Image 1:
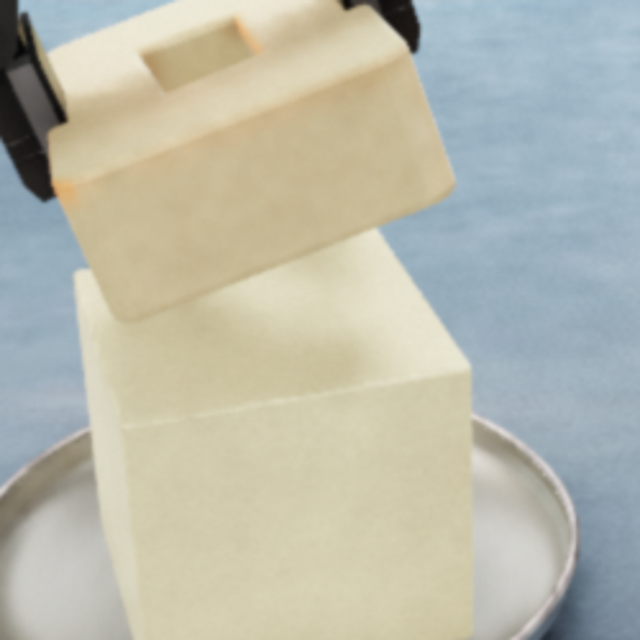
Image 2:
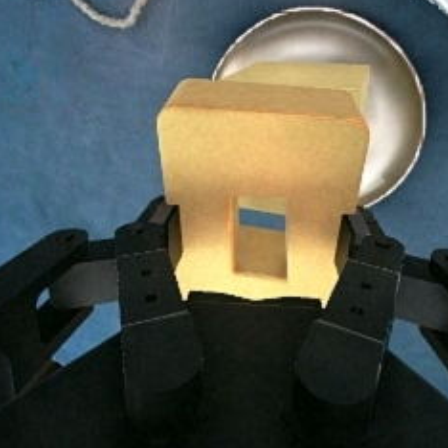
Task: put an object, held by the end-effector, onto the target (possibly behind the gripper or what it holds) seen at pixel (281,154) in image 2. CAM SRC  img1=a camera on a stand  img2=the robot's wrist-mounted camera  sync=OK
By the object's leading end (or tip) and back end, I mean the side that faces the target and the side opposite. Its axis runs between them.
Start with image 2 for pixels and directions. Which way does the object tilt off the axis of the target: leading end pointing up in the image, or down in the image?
Up
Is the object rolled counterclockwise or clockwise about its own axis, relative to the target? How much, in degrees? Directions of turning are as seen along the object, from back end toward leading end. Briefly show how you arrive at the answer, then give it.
Across its leading end, its midline runs from x=184, y=188 to x=337, y=197
Matched to the target, that would run from x=185, y=193 to x=337, y=192
So it's rolled about 4° clockwise
Final answer: 4 degrees clockwise
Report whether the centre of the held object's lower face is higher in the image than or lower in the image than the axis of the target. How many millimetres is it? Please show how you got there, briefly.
Leading end at x=260, y=192, target at x=281, y=154
Gap along the axis ≈ 26.7 mm
Pushed straight on, it lands at x=277, y=168
Its miss has a component of 14.1 px down in the image
Scale that way ≈ 1.83 px/mm
Offset = 14.1 / 1.83 = 7.7 mm
Final answer: 7.7 mm lower
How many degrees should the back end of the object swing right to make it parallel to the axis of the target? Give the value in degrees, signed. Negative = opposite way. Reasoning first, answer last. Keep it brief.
Leading end at x=260, y=192
30 mm back along its center line: x=257, y=240
If it were straight, that would be at x=234, y=230
The difference has a component of 22.2 px right
At about 2.57 px/mm, that's 22.2 / 2.57 = 8.6 mm
Its back end leans asin(8.6 / 30) = 17° that way, so its leading end points left
Final answer: -17
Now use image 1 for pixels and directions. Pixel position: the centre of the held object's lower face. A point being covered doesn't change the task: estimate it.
x=255, y=182
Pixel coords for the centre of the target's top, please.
x=261, y=314
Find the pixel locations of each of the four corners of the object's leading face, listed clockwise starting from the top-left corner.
x=92, y=172, x=361, y=64, x=463, y=195, x=117, y=336
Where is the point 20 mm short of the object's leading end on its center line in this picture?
x=220, y=95
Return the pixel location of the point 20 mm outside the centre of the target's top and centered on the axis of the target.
x=256, y=228
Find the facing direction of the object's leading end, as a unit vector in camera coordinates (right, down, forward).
[0.33, 0.86, 0.40]
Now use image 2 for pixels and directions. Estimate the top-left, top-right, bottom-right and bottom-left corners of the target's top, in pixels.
x=212, y=80, x=361, y=89, x=349, y=227, x=220, y=205
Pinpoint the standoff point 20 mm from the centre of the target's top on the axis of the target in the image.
x=269, y=171
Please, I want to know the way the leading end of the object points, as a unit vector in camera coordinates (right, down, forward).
[0.05, -0.48, 0.88]
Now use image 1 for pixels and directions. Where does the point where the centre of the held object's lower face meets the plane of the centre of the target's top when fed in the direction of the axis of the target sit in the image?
x=262, y=297
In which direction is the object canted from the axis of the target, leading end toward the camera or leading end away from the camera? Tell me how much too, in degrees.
4 degrees toward
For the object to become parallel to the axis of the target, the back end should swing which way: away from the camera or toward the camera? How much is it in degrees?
4 degrees toward
